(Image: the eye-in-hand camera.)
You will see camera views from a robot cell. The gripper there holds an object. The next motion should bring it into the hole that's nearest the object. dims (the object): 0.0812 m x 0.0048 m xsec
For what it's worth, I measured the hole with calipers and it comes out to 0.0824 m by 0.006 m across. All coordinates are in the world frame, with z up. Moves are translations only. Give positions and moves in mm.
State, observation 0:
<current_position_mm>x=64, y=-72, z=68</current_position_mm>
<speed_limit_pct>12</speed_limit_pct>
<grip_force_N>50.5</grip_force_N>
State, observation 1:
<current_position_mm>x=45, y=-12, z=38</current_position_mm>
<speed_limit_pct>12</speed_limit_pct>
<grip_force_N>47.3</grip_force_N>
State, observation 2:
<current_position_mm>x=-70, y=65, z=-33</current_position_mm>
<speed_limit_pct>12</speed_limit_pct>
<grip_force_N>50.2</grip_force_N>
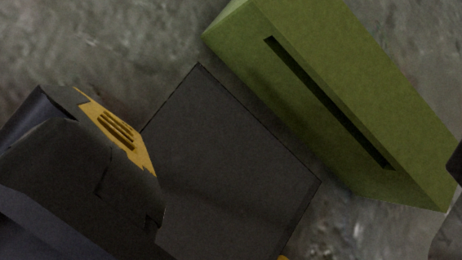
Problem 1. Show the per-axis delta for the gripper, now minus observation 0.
x=-134, y=137, z=-101
